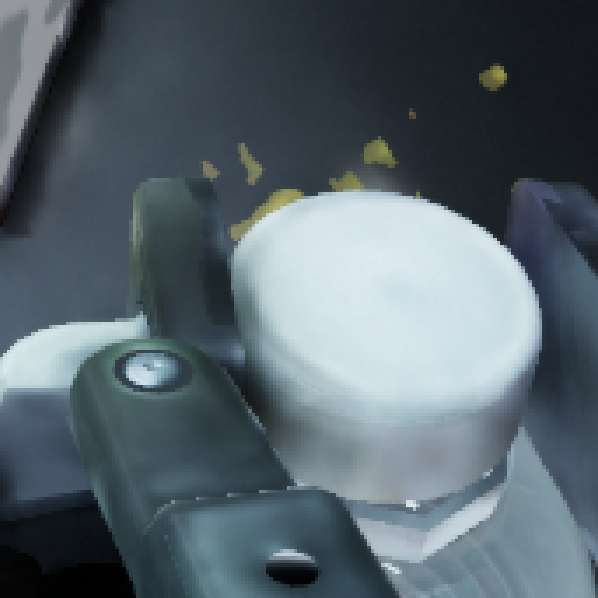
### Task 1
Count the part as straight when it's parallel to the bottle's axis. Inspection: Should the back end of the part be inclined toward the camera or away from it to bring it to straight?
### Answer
The back end should be inclined 15° toward the camera.
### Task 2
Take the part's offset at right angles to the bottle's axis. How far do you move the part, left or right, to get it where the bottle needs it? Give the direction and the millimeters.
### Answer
3.1 mm right
